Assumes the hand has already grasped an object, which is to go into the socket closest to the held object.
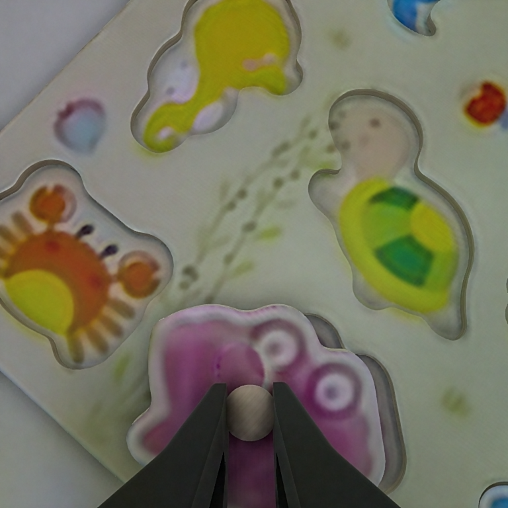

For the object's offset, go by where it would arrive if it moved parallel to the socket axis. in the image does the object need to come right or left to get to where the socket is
right
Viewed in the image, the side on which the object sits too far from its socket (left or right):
Left
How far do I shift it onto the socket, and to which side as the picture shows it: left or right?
9.4 mm to the right
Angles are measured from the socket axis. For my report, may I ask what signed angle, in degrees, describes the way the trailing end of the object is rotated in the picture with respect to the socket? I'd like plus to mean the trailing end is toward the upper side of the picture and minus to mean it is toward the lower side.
-13°
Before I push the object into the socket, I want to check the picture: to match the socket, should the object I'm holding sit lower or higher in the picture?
lower
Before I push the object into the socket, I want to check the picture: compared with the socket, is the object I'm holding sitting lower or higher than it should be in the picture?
higher
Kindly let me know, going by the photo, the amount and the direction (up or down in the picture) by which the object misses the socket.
Up, 1.3 mm
